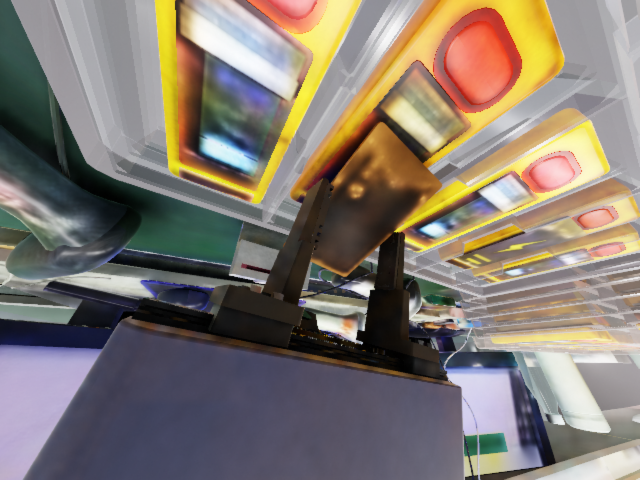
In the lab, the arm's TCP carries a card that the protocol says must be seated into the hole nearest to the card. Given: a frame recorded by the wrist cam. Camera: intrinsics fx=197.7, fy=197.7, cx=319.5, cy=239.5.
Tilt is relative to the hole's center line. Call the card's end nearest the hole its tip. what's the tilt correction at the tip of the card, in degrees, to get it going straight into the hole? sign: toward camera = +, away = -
-21.3°
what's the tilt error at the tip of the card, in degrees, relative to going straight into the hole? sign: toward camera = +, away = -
+21.3°
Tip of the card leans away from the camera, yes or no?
No
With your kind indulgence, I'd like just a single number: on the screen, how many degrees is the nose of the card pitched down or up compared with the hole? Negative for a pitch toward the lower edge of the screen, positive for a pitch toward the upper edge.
-29.9°
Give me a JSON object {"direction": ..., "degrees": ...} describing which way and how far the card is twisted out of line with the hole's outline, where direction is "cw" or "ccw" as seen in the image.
{"direction": "cw", "degrees": 7.2}
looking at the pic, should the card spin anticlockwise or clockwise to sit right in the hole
anticlockwise
